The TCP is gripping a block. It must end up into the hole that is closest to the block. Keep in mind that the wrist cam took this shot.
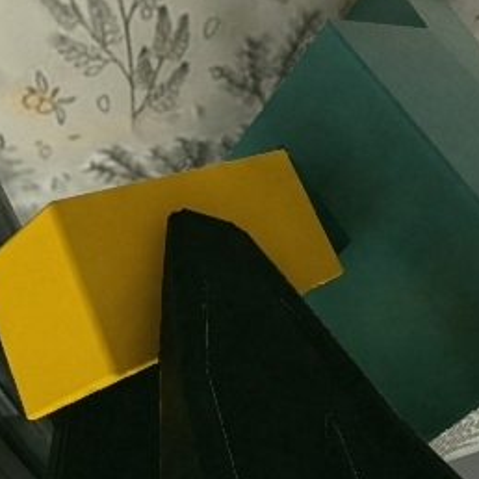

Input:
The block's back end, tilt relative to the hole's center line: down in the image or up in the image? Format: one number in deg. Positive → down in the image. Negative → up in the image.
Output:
+4.4

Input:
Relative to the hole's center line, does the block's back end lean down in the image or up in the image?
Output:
Down

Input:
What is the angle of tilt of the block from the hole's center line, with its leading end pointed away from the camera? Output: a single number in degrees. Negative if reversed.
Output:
+0.6

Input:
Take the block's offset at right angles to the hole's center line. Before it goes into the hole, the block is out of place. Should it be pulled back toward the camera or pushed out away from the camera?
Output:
Pushed out

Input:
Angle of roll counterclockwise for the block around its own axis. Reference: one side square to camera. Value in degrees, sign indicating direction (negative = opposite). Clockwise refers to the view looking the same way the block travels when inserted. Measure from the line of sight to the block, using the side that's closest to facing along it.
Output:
+8.0

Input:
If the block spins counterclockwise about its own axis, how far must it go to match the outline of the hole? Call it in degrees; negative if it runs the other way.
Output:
+14.9

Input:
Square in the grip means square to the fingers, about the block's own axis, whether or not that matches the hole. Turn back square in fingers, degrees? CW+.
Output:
-2.8°

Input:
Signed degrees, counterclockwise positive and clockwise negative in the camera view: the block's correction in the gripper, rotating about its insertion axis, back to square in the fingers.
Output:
2.8°

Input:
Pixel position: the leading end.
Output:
(270, 235)

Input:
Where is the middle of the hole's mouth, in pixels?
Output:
(280, 231)

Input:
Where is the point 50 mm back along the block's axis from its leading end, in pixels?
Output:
(37, 317)

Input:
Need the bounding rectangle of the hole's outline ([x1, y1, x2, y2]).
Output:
[219, 143, 351, 317]

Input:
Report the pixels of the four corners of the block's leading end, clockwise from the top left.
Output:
(205, 204), (286, 147), (346, 271), (254, 316)

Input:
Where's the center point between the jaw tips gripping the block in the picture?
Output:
(201, 271)

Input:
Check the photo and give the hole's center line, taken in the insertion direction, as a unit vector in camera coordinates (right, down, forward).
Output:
[0.70, -0.03, 0.71]

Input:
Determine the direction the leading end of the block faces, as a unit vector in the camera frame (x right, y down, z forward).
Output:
[0.67, -0.10, 0.73]

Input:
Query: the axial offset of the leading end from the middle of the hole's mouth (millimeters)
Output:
13.3 mm

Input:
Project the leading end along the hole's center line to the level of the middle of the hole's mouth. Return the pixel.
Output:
(314, 225)

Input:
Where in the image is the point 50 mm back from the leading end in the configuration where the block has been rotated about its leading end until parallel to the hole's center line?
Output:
(30, 290)
